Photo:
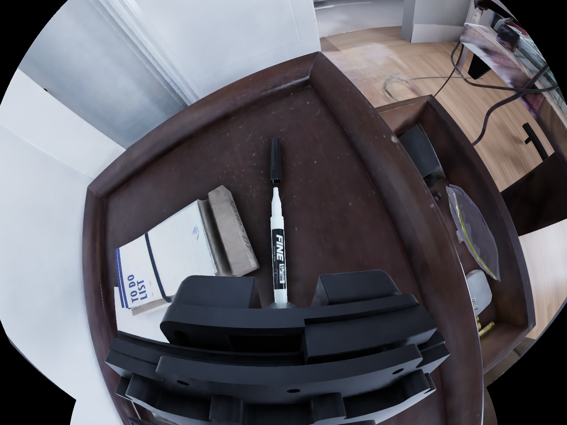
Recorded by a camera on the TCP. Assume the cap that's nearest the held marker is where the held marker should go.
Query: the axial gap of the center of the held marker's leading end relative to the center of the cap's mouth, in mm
1 mm
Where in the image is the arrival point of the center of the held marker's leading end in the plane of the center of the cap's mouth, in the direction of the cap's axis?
(275, 182)
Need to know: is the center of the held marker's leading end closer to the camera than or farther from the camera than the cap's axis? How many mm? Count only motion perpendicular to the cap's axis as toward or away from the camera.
farther, 2 mm
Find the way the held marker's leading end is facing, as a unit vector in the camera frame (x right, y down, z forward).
[-0.05, -0.93, 0.35]
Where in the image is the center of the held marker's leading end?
(275, 182)
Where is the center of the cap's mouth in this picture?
(275, 181)
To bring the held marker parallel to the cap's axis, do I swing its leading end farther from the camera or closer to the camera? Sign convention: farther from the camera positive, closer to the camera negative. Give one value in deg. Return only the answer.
-4
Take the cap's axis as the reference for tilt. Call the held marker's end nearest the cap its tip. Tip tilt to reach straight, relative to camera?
4° toward the camera.
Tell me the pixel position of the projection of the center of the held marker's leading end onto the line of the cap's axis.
(275, 182)
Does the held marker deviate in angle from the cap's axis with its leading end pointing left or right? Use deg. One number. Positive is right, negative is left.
-1
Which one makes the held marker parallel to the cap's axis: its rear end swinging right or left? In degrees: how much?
left, 1°
